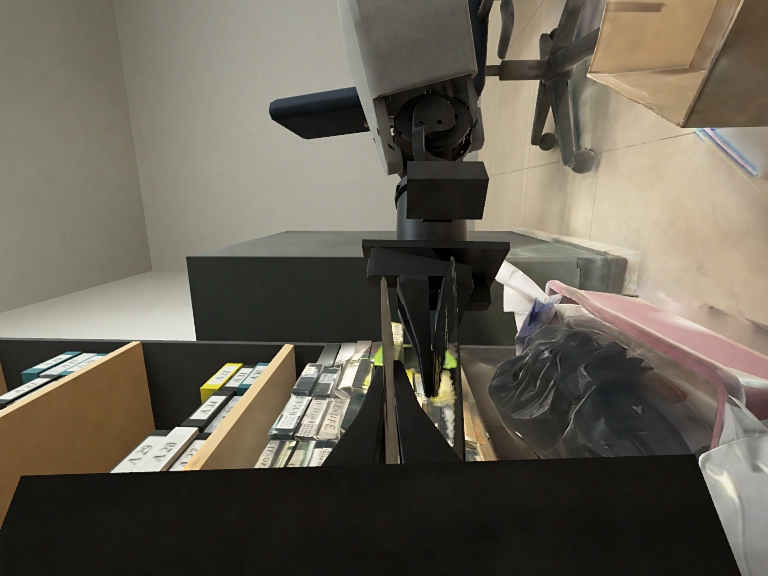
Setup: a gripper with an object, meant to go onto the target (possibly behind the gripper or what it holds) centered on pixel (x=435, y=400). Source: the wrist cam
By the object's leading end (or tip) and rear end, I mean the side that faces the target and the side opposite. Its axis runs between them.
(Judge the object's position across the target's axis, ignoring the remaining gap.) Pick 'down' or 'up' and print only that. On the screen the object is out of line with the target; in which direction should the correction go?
down
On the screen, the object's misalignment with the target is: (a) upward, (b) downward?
(a) upward
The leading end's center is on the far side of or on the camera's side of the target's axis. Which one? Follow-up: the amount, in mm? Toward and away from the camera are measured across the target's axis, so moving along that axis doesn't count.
Hard to tell from this view: somewhere between 10.0 mm to the camera's side and 18.0 mm to the far side. I'd look again from closer, or from another side.
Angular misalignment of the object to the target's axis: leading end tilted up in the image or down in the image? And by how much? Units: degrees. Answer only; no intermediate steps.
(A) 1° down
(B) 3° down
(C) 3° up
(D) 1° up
C
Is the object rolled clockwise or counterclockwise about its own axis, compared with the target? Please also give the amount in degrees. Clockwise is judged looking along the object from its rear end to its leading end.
13° clockwise
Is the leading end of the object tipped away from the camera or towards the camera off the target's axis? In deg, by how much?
0°
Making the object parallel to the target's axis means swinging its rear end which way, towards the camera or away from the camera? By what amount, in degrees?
0°
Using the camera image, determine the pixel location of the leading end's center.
(395, 393)
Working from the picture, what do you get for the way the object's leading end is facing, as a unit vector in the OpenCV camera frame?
[1.00, -0.05, -0.03]
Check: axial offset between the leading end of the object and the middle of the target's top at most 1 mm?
no
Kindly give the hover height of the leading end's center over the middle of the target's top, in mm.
23.4
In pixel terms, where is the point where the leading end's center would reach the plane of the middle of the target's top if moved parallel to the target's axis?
(433, 394)
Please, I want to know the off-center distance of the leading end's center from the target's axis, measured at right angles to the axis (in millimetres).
12.7
